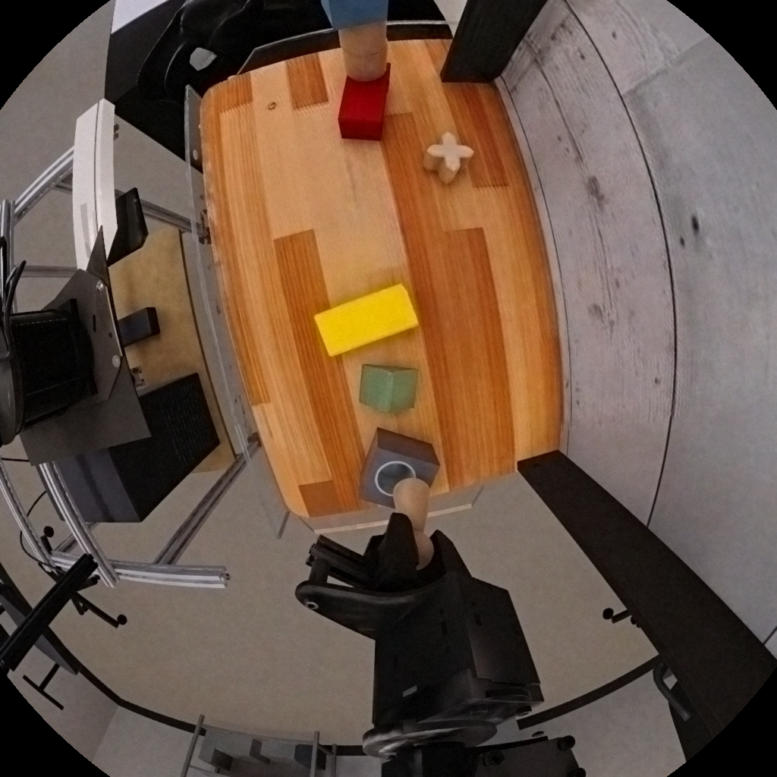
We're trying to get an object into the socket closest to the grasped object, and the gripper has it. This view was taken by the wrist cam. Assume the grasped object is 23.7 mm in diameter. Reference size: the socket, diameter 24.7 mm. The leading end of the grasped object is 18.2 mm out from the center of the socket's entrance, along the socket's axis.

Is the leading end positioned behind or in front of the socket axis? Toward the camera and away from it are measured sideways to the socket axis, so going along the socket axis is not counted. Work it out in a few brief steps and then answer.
Leading end at (411, 493), socket at (395, 479)
Gap along the axis ≈ 18.2 mm
Pushed straight in, it lands at (408, 479)
Its miss has a component of 2.1 px away from the viewer
Scale that way ≈ 1.27 px/mm
Offset = 2.1 / 1.27 = 1.7 mm
=> behind
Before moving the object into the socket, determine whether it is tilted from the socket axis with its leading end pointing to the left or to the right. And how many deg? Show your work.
Leading end at (411, 493)
30 mm back along its center line: (412, 524)
If it were straight, that would be at (417, 521)
The difference has a component of 4.7 px to the left
At about 1.82 px/mm, that's 4.7 / 1.82 = 2.6 mm
Its rear end leans asin(2.6 / 30) = 5° that way, so its leading end points to the right
=> 5° right
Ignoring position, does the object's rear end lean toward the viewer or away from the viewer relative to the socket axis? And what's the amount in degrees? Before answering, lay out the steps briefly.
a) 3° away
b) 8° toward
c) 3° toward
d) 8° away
If it were straight, the object would be seen about 33° from end-on
It's seen about 36° from end-on
Its rear end leans 36 - 33 = 3° away from the viewer, so its leading end points toward the viewer
=> a
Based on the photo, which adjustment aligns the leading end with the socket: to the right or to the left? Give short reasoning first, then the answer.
Leading end at (411, 493), socket at (395, 479)
Gap along the axis ≈ 18.2 mm
Pushed straight in, it lands at (408, 479)
Its miss has a component of 13.1 px to the right
Scale that way ≈ 1.48 px/mm
Offset = 13.1 / 1.48 = 8.9 mm
=> left
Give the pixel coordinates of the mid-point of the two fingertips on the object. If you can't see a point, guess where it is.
(411, 535)
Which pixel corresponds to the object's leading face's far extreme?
(413, 507)
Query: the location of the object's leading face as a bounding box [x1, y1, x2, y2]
[392, 477, 430, 507]
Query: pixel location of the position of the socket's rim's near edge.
(393, 463)
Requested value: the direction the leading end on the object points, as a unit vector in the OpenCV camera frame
[0.04, -0.30, 0.95]
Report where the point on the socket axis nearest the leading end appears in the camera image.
(397, 493)
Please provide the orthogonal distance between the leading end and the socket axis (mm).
9.0
